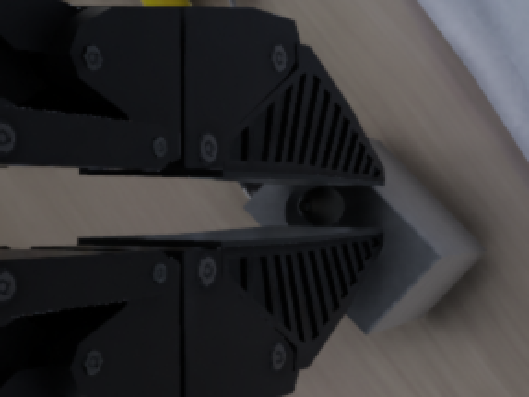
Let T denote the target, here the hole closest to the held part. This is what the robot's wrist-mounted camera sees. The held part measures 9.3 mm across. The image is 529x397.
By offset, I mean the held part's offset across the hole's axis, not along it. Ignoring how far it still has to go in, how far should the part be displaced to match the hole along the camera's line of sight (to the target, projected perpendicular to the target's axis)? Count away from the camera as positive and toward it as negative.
+3.6 mm

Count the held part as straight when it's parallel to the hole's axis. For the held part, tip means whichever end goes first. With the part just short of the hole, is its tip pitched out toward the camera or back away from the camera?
Back away from the camera

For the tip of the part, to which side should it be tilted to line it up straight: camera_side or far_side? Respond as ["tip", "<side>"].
["tip", "camera_side"]

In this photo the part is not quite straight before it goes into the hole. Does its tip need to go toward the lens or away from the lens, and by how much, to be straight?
Toward the lens, 16°

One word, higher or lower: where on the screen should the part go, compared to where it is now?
lower

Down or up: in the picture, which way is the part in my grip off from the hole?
up

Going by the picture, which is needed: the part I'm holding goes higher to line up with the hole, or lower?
lower
